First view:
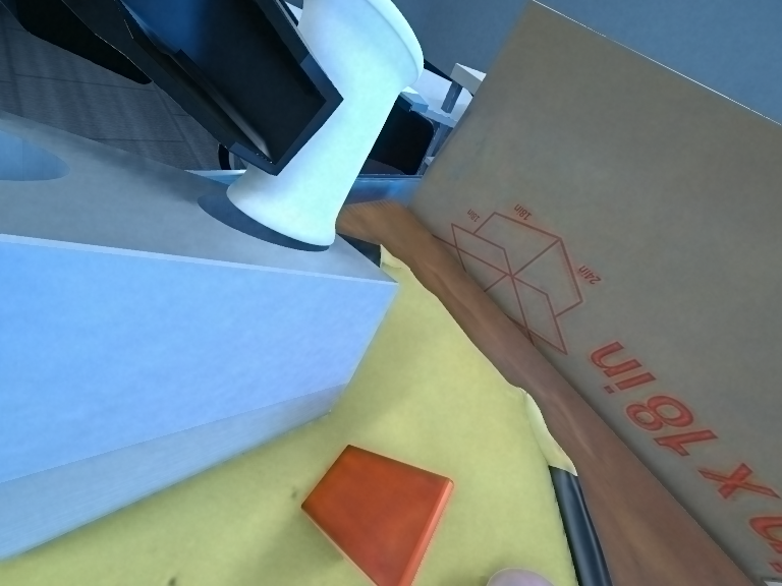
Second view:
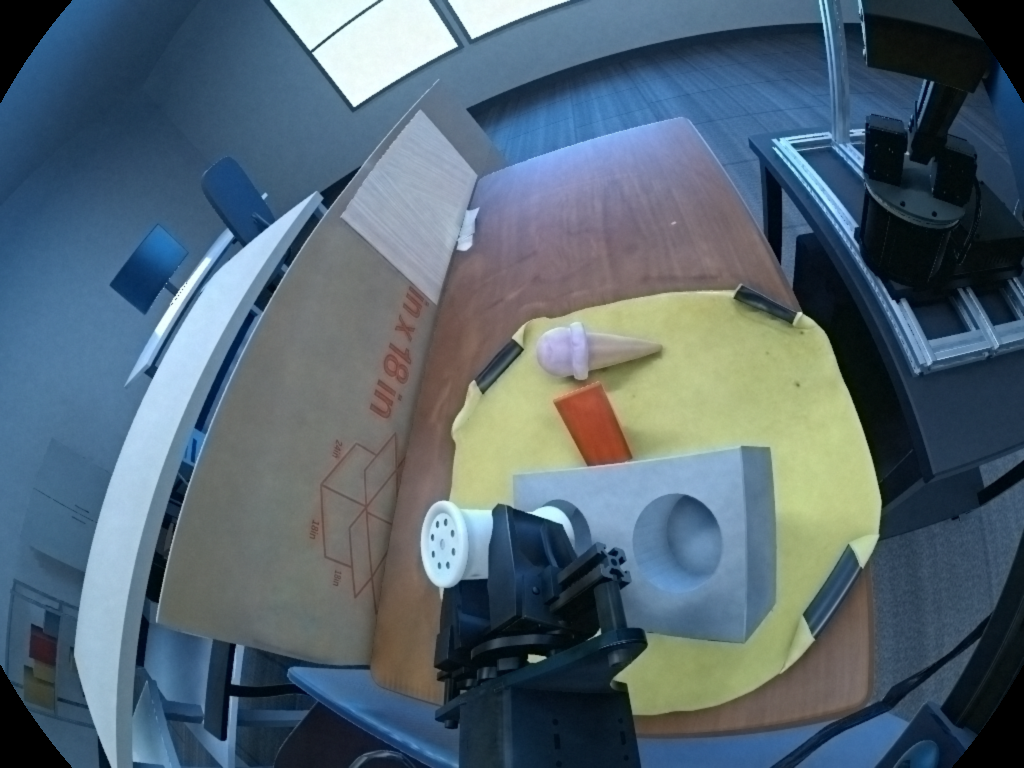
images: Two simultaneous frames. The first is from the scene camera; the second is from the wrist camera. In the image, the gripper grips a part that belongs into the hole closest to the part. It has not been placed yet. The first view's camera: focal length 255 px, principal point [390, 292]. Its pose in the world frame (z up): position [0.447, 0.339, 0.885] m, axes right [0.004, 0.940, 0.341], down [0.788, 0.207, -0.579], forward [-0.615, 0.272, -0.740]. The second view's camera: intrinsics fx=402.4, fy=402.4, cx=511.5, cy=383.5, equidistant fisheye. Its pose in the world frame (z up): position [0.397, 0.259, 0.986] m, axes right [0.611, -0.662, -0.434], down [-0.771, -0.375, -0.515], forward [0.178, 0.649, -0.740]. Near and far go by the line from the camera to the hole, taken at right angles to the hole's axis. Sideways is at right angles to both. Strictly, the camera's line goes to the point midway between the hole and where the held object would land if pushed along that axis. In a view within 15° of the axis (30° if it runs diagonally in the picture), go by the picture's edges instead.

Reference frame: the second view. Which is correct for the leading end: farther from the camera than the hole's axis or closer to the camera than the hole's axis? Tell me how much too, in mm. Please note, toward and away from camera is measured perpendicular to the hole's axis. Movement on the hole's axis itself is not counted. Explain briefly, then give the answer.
The second view: leading end at [548, 542], hole at [559, 539]
The first view: leading end at [285, 217], hole at [271, 223]
Let g be the gap along the axis, d the offset away from the second view's camera, and s the offset downward in the second view
s ≈ 0.1 mm
In the second view it looks 4.3 mm out along the axis: 0.69 g + 0.72 d = 4.3
In the first view it looks 2.9 mm out along the axis: 0.97 g + 0.15 d + 0.21 s = 2.9
Solving: g = 2.4 mm, d = 3.7 mm
So: Farther, 3.7 mm
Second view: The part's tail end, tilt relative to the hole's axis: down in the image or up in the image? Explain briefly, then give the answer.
Leading end at [548, 542]
30 mm back along its center line: [487, 544]
If it were straight, that would be at [489, 551]
The difference has a component of 7.3 px up in the image
At about 2.71 px/mm, that's 7.3 / 2.71 = 2.7 mm
Its tail end leans asin(2.7 / 30) = 5° that way, so its leading end points down in the image
So: Up
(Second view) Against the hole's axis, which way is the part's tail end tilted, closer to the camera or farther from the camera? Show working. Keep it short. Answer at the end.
If it were straight, the part would be seen about 45° from end-on
It's seen about 48° from end-on
Its tail end leans 48 - 45 = 3° farther from the camera, so its leading end points closer to the camera
So: Farther
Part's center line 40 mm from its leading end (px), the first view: [349, 68]
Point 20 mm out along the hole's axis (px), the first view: [294, 150]
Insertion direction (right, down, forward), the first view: [-0.44, 0.84, 0.31]
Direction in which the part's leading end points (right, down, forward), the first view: [-0.52, 0.79, 0.32]
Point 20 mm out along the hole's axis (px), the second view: [522, 546]
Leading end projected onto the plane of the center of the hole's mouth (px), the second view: [552, 541]
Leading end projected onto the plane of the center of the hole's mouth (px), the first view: [282, 225]
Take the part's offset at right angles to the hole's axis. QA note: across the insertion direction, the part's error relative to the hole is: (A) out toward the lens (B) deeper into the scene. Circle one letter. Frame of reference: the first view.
B
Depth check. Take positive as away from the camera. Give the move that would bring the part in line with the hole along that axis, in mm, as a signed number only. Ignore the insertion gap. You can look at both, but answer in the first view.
-2.3
